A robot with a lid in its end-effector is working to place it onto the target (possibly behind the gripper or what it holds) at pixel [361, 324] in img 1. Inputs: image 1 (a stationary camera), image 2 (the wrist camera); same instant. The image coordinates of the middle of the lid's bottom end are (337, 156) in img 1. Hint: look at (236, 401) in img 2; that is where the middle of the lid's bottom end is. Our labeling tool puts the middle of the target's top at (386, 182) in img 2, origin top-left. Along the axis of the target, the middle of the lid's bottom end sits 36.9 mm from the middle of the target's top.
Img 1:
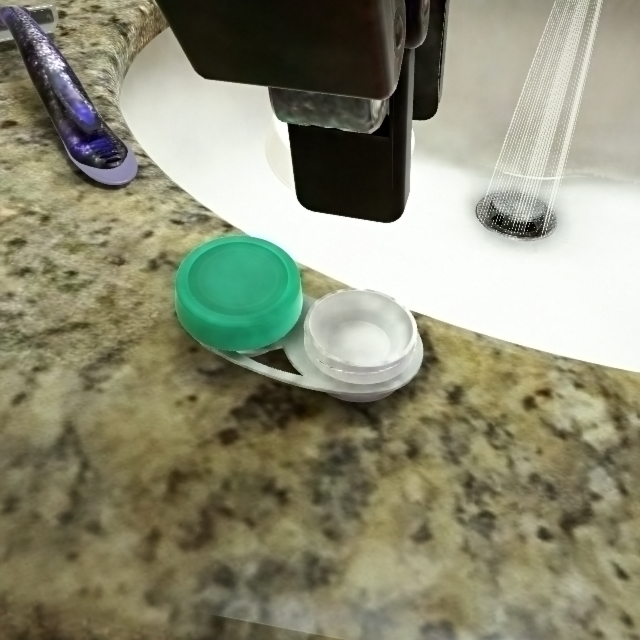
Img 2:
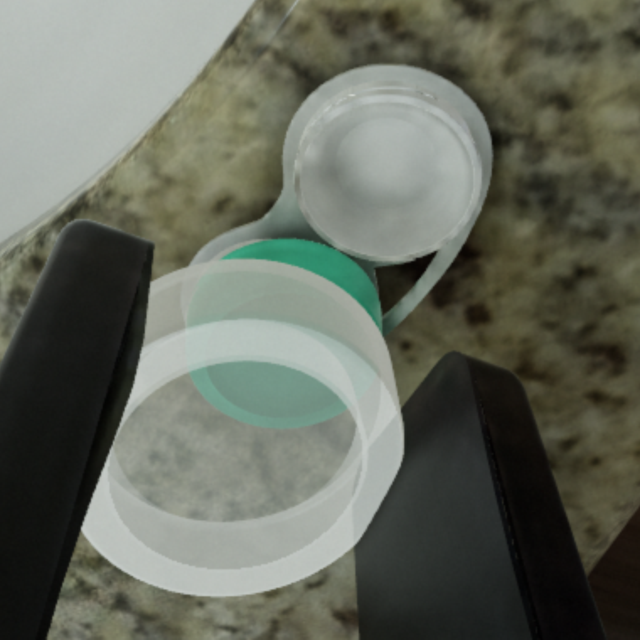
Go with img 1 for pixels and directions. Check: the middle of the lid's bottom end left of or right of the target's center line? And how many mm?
9.7 mm left
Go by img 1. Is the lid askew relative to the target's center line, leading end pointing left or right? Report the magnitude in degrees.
8 degrees left
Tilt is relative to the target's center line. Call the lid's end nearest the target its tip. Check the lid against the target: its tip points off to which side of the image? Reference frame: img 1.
Left
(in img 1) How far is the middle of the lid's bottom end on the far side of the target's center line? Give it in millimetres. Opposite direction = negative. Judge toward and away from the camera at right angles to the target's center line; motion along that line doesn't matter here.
13.3
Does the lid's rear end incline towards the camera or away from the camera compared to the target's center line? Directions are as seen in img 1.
towards
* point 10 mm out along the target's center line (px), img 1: (365, 293)
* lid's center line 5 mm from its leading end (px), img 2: (237, 437)
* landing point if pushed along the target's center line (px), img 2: (281, 213)
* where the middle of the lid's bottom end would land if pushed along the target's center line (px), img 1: (326, 284)
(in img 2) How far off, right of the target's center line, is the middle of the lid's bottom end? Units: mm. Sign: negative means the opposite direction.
-14.9
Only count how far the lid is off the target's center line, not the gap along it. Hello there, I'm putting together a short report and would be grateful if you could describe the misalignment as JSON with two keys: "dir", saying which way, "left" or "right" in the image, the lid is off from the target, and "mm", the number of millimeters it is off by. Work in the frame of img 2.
{"dir": "left", "mm": 14.9}
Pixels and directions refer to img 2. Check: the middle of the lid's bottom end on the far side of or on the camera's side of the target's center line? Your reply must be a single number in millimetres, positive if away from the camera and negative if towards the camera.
7.0
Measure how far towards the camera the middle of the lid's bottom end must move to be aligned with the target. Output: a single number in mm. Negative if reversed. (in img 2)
7.0
